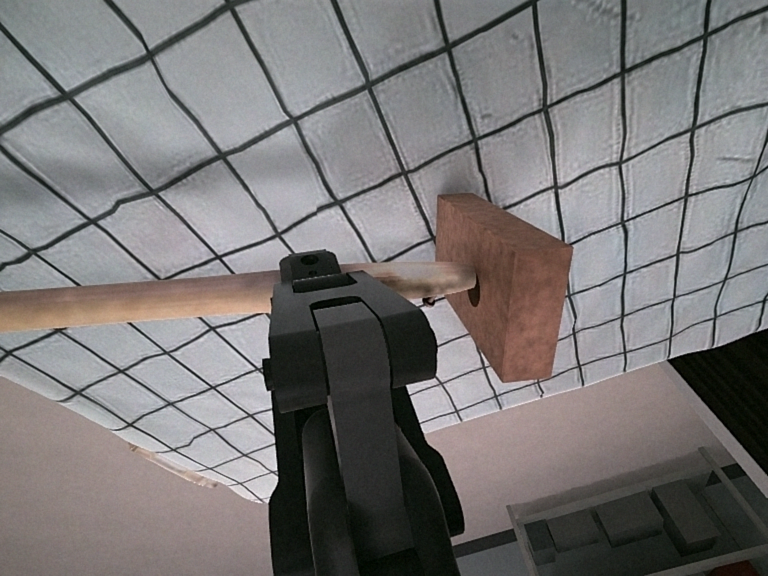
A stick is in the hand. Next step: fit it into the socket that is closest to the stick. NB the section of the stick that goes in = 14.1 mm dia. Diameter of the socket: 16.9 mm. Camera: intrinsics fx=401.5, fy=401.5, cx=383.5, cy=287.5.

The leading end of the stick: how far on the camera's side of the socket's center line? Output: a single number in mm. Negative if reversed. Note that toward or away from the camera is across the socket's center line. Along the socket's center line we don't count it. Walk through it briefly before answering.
Leading end at (472, 275), socket at (473, 288)
Gap along the axis ≈ 1.7 mm
Pushed straight in, it lands at (476, 275)
Its miss has a component of 3.7 px closer to the camera
Scale that way ≈ 0.78 px/mm
Offset = 3.7 / 0.78 = 4.7 mm
So: 4.7
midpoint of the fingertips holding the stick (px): (312, 294)
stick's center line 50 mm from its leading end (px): (356, 284)
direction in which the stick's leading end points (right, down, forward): [0.99, -0.08, 0.11]
